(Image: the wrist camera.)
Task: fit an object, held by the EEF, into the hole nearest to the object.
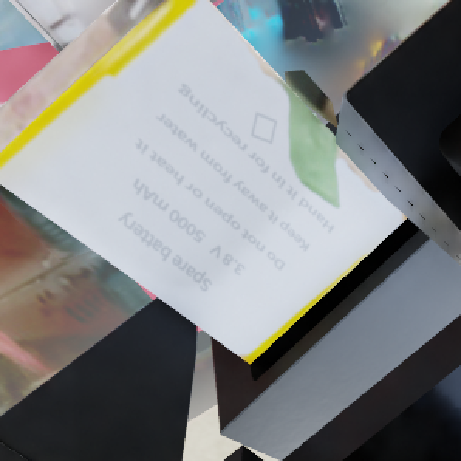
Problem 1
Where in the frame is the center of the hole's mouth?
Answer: (333, 293)

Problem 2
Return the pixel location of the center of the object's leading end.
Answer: (328, 288)

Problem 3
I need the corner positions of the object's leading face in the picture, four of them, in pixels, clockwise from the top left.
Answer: (251, 352), (402, 215), (408, 222), (252, 364)

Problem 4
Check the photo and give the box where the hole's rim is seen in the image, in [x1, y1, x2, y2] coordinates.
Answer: [248, 208, 425, 383]

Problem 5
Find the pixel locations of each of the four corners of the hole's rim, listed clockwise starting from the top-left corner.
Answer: (248, 357), (410, 208), (425, 224), (253, 383)

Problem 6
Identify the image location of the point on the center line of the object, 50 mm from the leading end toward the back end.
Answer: (197, 172)

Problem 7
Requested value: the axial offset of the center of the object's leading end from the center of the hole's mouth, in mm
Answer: 3 mm

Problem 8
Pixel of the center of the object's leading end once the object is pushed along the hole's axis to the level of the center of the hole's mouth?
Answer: (335, 293)

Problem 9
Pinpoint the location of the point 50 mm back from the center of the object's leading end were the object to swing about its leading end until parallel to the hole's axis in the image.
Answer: (195, 184)

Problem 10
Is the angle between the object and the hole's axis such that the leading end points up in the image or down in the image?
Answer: down

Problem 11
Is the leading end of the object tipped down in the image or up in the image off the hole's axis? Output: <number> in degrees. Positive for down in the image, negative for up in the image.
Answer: 3

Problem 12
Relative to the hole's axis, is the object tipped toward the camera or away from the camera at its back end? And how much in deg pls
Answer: away, 7°

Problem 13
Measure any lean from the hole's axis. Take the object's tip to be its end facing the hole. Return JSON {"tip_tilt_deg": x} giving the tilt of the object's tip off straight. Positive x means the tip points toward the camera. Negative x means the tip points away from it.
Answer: {"tip_tilt_deg": 7}

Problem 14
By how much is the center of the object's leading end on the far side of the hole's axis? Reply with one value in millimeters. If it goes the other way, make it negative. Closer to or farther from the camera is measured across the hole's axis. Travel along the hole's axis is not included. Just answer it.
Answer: 0

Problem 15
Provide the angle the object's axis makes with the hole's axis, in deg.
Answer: 8°
